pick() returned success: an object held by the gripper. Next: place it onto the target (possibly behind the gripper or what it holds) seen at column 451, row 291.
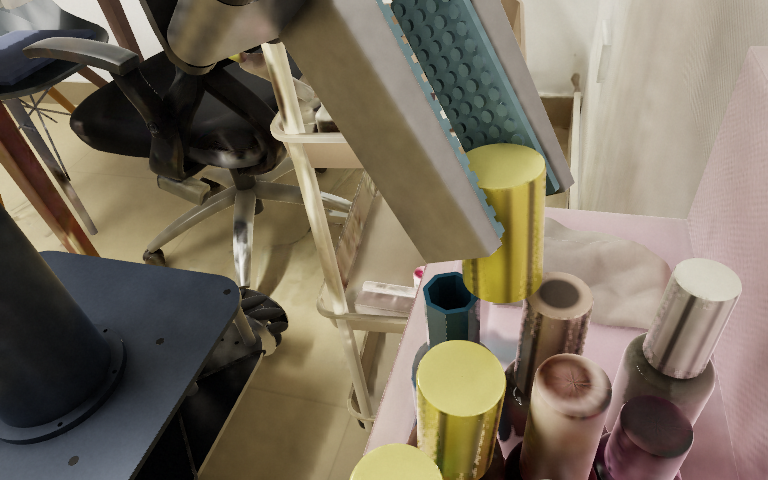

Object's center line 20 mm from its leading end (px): [500, 216]

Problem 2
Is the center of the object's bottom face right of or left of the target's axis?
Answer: Right

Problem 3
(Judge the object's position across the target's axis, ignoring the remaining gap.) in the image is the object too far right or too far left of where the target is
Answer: too far right

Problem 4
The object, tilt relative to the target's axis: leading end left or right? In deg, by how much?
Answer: 3 deg right

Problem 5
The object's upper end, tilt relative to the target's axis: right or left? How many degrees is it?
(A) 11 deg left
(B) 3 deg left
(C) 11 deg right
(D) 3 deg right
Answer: B
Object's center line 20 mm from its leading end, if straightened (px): [505, 219]
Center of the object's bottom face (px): [502, 276]
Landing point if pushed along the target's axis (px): [501, 291]

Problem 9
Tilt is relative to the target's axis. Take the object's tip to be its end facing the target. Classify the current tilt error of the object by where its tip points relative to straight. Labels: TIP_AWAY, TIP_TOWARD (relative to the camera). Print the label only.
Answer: TIP_TOWARD

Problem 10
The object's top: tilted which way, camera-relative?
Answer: Away from the camera.
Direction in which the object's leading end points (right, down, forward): [0.16, 0.78, 0.61]
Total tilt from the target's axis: 5 deg
